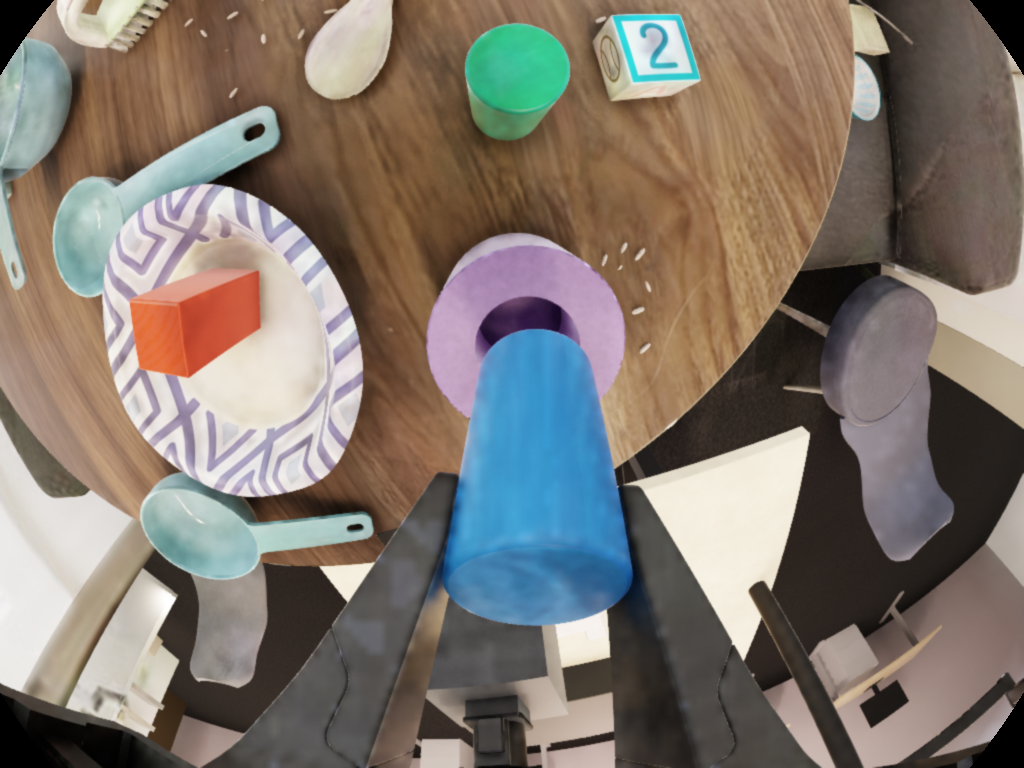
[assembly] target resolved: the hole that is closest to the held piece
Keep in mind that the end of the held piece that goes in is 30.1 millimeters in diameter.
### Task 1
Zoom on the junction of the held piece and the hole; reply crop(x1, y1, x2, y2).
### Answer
crop(280, 190, 790, 700)
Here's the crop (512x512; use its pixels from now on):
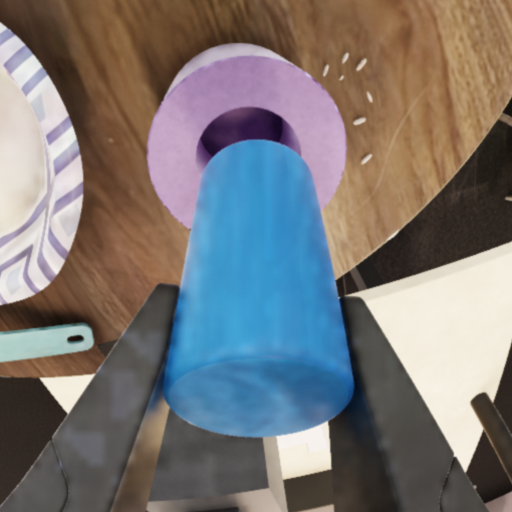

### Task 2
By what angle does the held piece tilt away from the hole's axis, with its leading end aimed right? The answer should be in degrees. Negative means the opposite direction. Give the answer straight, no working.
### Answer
7

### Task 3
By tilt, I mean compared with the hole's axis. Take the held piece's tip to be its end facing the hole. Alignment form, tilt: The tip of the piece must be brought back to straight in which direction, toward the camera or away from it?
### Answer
The tip must be brought back 8° away from the camera.

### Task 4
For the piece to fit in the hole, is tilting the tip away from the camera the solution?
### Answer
Yes

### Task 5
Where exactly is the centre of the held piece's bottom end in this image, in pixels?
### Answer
x=256, y=188

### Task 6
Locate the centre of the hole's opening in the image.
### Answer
x=249, y=158

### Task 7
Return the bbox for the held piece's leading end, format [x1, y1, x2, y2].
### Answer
[199, 138, 313, 232]

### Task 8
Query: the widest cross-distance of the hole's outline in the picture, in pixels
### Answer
106 px

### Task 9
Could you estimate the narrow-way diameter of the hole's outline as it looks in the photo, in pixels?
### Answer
98 px

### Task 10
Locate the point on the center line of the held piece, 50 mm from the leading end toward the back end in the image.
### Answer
x=260, y=353

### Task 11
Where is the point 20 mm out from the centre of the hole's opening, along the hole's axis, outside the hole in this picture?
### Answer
x=255, y=183

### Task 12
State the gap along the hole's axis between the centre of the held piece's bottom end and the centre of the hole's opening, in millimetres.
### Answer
25 mm

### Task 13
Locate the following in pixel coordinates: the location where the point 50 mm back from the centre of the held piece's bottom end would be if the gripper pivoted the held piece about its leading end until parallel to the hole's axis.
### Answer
x=289, y=319

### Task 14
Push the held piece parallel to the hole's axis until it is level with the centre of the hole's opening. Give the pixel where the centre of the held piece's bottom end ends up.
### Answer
x=248, y=156
